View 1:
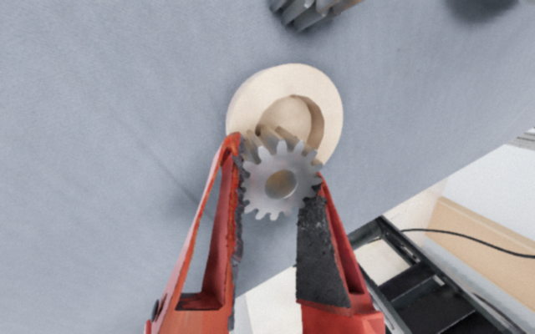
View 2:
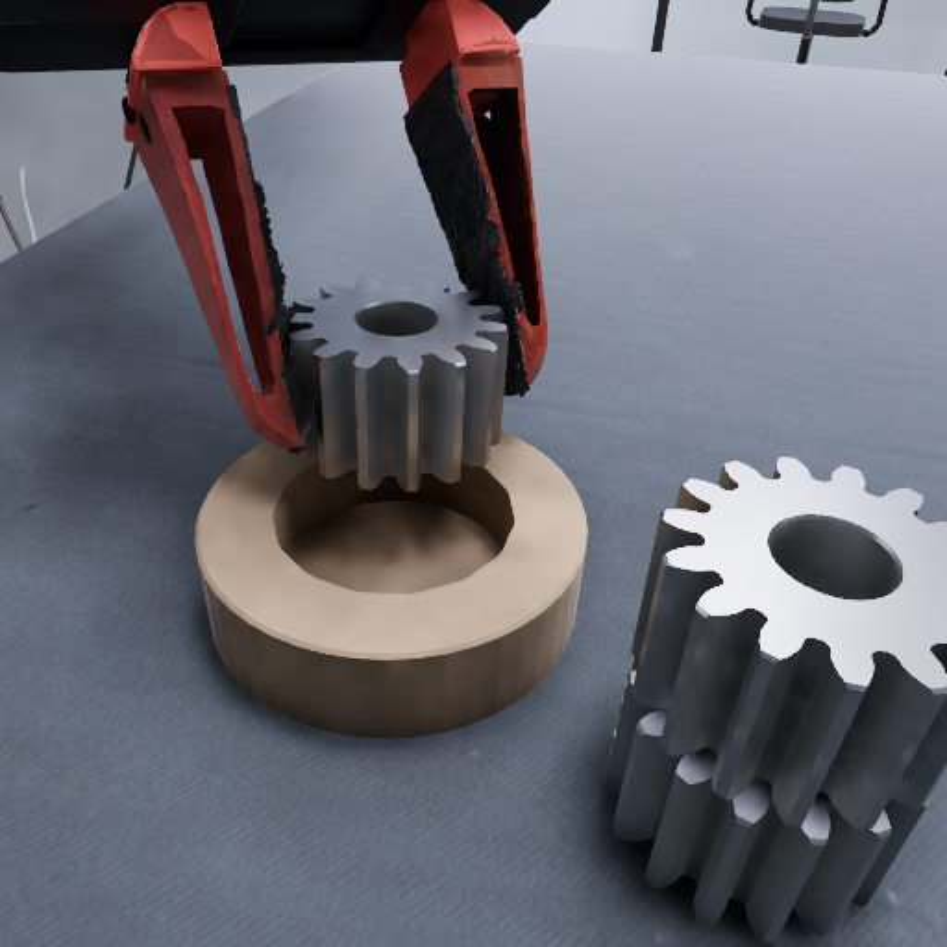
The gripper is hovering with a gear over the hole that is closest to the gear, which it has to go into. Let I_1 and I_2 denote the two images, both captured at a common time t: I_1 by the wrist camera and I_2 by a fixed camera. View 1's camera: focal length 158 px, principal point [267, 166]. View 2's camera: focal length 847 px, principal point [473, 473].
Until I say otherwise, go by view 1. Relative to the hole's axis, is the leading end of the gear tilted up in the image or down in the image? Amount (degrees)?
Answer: 0°
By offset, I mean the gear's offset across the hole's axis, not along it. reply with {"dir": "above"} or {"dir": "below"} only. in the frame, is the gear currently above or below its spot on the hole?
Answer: {"dir": "below"}
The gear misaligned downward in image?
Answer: Yes
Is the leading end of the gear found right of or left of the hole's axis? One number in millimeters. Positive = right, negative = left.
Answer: -17.0
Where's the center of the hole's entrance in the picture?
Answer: [291, 136]
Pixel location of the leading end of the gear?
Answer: [265, 161]
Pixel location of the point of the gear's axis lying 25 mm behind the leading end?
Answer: [281, 185]
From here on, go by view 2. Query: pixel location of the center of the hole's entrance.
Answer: [394, 510]
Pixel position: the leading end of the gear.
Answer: [396, 432]
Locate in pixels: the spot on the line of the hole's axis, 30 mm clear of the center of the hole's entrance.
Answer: [392, 368]
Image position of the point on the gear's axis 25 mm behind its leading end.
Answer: [396, 319]
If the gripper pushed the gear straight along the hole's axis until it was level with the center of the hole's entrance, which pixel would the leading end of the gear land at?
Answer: [397, 447]
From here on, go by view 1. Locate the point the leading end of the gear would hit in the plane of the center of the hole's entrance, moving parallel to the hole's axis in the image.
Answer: [264, 158]
